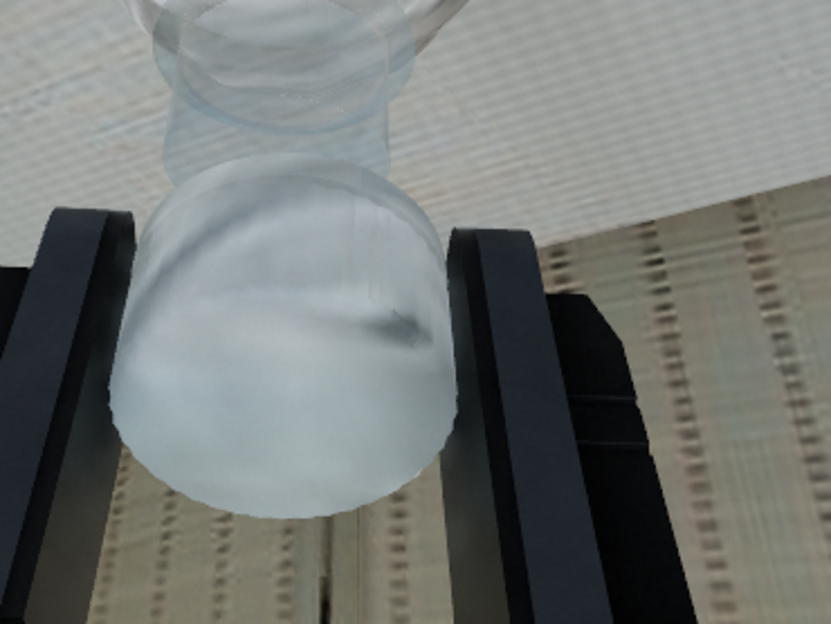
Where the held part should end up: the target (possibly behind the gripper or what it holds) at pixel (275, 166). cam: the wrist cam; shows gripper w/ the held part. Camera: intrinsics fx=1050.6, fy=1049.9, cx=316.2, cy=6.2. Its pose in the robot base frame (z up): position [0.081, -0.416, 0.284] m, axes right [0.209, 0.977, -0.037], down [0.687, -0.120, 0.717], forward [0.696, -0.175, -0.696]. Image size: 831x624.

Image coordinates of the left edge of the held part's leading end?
(132, 267)
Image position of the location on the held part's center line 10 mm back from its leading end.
(287, 358)
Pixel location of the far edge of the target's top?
(272, 229)
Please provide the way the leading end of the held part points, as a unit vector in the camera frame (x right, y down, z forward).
[0.01, -0.52, 0.86]
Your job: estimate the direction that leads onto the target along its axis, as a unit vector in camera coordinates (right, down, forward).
[0.04, -0.72, 0.70]
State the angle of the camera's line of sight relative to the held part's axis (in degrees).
45.6
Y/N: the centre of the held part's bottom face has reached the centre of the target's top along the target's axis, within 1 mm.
No
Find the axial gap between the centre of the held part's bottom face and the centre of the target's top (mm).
14.9
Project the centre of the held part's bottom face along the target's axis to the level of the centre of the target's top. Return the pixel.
(297, 152)
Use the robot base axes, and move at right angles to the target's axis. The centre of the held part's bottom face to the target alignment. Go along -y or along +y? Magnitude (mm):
3.0 mm -y
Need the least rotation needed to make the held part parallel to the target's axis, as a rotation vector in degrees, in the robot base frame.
[5, 14, 0]
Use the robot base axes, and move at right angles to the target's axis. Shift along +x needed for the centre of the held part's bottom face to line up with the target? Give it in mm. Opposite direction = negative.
2.1
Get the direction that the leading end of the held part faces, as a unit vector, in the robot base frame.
[0.24, -0.08, -0.97]
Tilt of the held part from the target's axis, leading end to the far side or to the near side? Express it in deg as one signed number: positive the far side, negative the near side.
14.7
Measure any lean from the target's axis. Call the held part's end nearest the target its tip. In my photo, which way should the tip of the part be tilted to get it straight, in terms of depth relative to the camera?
Toward the camera
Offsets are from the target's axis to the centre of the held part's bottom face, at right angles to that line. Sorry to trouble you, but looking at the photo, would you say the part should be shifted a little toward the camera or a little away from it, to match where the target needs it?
away
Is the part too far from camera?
No
